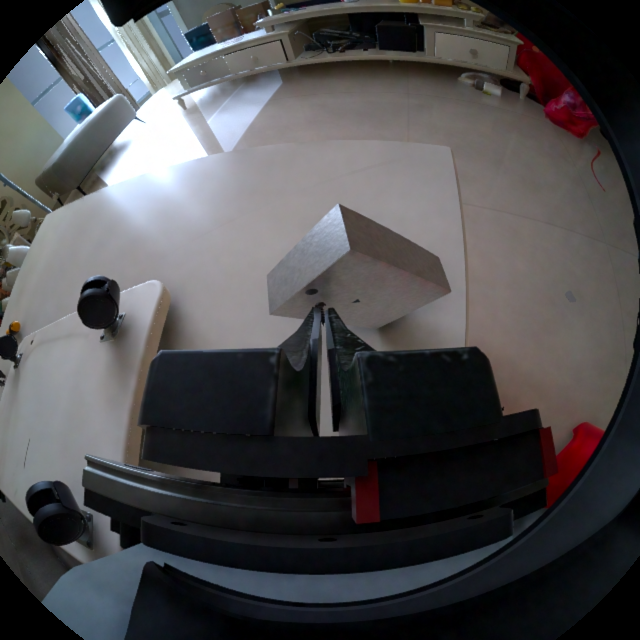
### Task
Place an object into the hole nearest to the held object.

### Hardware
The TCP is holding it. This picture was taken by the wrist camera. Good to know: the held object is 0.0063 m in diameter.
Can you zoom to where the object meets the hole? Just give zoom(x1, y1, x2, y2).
zoom(260, 250, 360, 350)
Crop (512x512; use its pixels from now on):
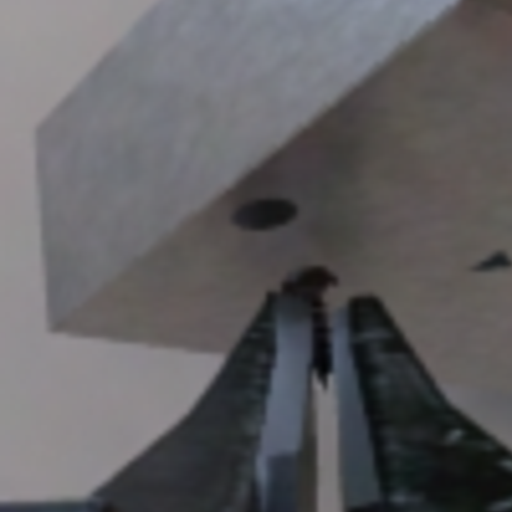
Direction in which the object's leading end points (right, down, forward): [-0.16, -0.98, 0.14]
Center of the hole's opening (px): (264, 214)
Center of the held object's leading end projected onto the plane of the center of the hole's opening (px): (301, 242)
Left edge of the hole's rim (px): (231, 219)

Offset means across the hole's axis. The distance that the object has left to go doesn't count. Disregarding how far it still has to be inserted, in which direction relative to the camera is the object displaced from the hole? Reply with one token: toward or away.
away

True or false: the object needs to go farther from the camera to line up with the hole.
False
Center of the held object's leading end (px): (306, 271)
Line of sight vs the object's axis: 78.4°

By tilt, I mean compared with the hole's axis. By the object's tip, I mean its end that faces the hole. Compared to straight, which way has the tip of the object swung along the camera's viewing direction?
Toward the camera

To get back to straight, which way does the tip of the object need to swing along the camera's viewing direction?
Away from the camera

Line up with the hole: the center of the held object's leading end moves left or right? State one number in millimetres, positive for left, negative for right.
3.4

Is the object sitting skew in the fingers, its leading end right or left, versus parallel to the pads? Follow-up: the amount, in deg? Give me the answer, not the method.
Left, 7.7°
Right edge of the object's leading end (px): (335, 266)
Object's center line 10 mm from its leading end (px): (321, 363)
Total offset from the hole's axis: 8.7 mm
